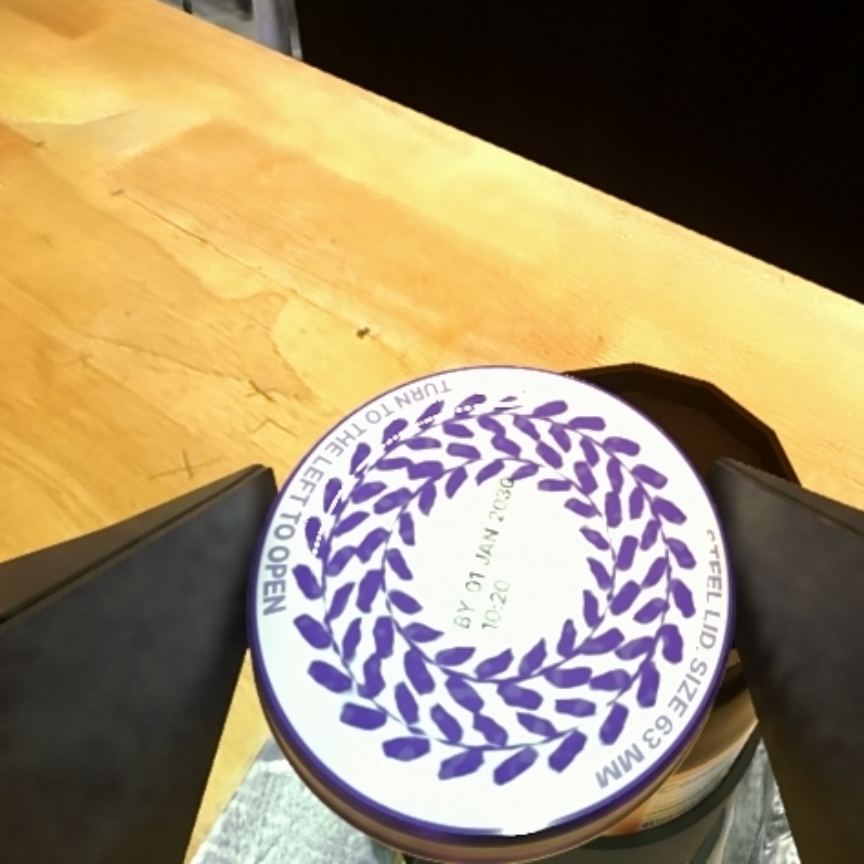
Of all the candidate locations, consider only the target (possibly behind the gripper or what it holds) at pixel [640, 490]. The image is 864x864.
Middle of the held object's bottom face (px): (498, 582)
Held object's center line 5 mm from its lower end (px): (499, 567)
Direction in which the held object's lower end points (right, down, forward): [-0.12, 0.68, 0.72]
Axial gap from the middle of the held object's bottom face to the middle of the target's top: 11.6 mm
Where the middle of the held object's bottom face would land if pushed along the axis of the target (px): (497, 618)
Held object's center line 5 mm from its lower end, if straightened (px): (498, 565)
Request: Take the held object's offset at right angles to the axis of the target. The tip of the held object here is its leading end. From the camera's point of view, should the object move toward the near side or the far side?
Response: Toward the far side.
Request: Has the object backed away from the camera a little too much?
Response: No
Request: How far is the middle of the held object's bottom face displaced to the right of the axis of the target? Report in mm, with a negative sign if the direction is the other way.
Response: -20.1
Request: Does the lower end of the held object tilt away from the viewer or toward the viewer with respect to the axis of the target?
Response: Away
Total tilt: 4 degrees
